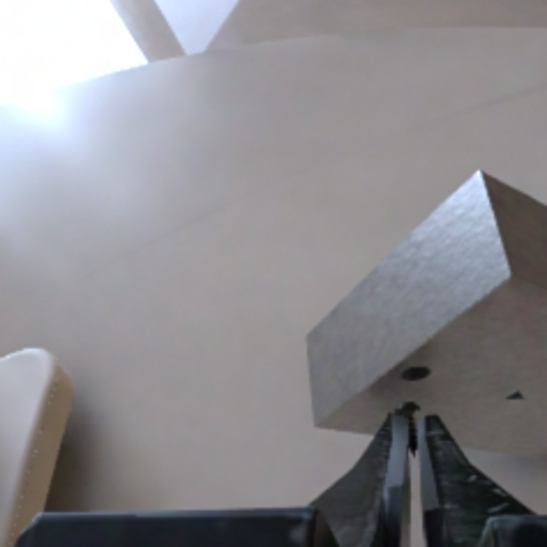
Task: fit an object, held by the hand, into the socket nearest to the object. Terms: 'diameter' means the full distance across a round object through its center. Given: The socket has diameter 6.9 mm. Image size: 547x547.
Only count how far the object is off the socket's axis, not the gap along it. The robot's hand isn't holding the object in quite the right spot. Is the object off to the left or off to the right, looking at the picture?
It's off to the left.
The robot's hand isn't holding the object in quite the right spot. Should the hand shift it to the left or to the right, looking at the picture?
It should shift it to the right.
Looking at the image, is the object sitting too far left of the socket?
Yes
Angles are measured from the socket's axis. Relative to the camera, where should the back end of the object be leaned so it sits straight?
Toward the camera
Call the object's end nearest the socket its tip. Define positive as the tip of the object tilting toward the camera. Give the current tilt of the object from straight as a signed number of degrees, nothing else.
12.5
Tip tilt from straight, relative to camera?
12.5° toward the camera.
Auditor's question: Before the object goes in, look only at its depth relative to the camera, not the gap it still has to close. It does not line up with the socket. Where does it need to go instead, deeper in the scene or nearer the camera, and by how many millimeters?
Nearer the camera, 8 mm
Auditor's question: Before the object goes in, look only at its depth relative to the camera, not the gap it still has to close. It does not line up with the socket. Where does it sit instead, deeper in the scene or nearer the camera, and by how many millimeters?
Deeper in the scene, 8 mm
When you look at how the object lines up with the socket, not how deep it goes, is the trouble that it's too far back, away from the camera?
Yes
